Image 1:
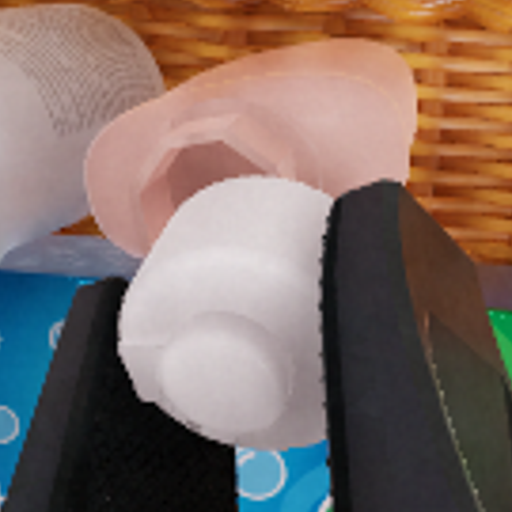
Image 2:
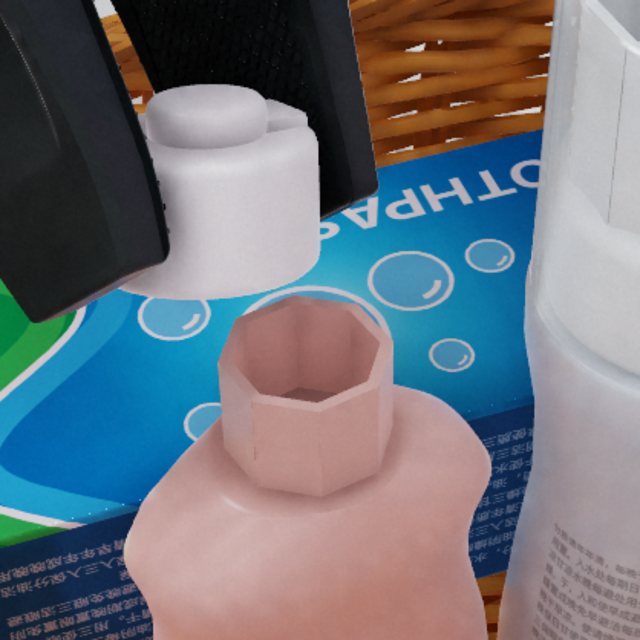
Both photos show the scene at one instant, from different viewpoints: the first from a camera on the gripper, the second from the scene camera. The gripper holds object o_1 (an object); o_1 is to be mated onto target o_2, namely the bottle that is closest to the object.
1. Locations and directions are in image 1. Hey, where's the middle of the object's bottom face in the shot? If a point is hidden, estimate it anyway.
[275, 275]

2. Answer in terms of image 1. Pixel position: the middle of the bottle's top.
[208, 210]

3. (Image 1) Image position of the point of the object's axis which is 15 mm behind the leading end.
[237, 365]

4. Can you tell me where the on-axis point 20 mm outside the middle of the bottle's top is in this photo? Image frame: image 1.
[169, 254]

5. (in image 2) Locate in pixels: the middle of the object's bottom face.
[205, 263]

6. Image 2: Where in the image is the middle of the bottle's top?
[304, 351]

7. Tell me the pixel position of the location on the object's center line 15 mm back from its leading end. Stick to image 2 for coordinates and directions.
[198, 130]

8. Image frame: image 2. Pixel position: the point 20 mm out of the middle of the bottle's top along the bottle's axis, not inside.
[300, 213]

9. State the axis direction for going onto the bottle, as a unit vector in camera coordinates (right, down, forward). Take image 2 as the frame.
[0.02, 0.71, 0.70]

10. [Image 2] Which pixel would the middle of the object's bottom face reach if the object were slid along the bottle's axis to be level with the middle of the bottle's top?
[212, 353]

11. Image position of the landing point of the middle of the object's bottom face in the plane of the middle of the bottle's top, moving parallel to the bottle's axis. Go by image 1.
[289, 243]

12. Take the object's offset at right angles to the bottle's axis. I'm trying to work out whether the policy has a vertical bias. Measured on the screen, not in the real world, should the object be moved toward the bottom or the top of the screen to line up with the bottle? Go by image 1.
Top

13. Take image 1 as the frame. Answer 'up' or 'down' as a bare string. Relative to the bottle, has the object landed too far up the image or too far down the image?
down

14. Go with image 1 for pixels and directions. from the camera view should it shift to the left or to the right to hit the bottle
to the left

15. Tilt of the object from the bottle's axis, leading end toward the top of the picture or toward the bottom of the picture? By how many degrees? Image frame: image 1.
Up, 19 degrees

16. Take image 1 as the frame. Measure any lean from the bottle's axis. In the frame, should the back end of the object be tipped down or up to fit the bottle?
up

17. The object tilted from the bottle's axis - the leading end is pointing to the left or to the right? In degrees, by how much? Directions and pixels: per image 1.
Right, 7 degrees

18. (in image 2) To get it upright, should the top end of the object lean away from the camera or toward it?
toward

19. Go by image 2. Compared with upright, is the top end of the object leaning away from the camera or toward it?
away
